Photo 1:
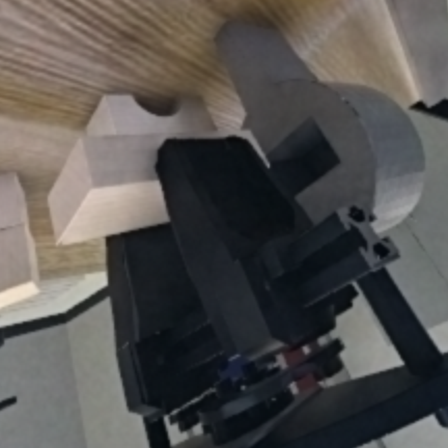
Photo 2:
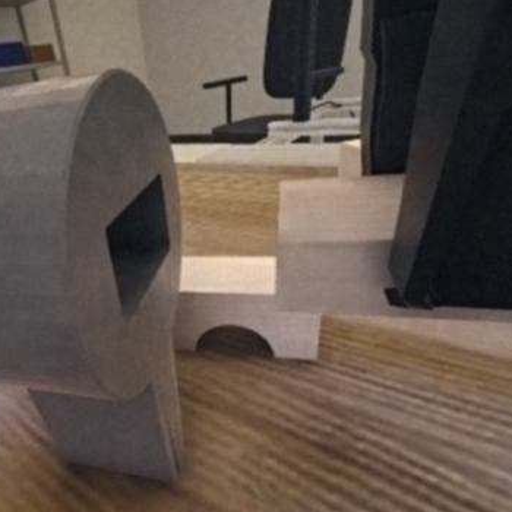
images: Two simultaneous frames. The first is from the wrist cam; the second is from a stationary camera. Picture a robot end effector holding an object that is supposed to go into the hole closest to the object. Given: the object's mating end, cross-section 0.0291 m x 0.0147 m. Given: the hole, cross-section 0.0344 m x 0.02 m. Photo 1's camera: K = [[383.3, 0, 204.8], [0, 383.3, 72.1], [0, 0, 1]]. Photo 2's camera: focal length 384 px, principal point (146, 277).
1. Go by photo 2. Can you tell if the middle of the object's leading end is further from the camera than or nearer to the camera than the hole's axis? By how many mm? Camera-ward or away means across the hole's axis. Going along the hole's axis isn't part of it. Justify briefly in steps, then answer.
Photo 2: leading end at (277, 239), hole at (145, 241)
Photo 1: leading end at (237, 170), hole at (295, 162)
Let g be the gap along the axis, d the offset away from photo 2's camera, and s the offset downward in photo 2
s ≈ 0.0 mm
In photo 2 it looks 26.6 mm out along the axis: 0.94 g + 0.33 d = 26.6
In photo 1 it looks 20.3 mm out along the axis: 0.62 g + 0.79 d = 20.3
Solving: g = 26.6 mm, d = 4.8 mm
Answer: 4.8 mm further
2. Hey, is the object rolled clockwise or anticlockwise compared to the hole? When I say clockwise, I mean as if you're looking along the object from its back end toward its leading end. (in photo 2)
Anticlockwise
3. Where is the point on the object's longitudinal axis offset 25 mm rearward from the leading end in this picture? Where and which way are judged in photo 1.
(179, 178)
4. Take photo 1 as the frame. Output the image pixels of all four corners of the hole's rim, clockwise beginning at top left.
(257, 163), (311, 115), (341, 162), (280, 207)
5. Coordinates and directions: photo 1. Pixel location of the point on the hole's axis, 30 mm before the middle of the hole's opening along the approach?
(239, 170)
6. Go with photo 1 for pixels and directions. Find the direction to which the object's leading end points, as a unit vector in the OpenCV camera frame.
[0.77, 0.06, 0.63]
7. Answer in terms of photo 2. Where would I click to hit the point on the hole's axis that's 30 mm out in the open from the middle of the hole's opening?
(297, 239)
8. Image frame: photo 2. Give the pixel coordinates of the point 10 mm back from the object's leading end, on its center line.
(332, 239)
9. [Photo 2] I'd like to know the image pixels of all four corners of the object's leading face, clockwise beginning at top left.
(279, 180), (278, 239), (275, 312), (275, 240)
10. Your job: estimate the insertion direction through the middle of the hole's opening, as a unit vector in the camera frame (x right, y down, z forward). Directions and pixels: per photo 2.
[-0.94, -0.02, 0.33]
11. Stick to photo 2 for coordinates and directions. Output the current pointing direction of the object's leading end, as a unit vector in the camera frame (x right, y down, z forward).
[-0.94, -0.02, 0.33]
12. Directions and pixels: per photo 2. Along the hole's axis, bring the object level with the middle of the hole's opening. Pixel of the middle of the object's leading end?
(152, 240)
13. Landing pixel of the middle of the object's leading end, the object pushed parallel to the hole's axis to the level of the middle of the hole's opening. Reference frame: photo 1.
(285, 164)
